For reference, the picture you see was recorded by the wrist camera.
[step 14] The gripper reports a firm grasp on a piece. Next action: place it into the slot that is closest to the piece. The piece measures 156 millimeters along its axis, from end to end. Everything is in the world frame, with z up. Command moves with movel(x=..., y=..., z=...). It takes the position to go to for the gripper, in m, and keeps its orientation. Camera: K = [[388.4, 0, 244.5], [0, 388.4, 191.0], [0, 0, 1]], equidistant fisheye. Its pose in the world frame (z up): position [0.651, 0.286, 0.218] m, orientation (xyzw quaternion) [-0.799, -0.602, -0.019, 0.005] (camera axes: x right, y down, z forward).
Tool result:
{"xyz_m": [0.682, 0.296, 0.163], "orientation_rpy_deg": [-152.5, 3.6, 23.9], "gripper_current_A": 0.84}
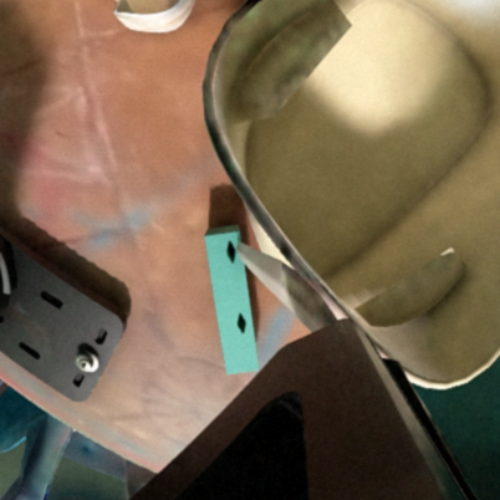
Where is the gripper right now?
[0.682, 0.296, 0.163]
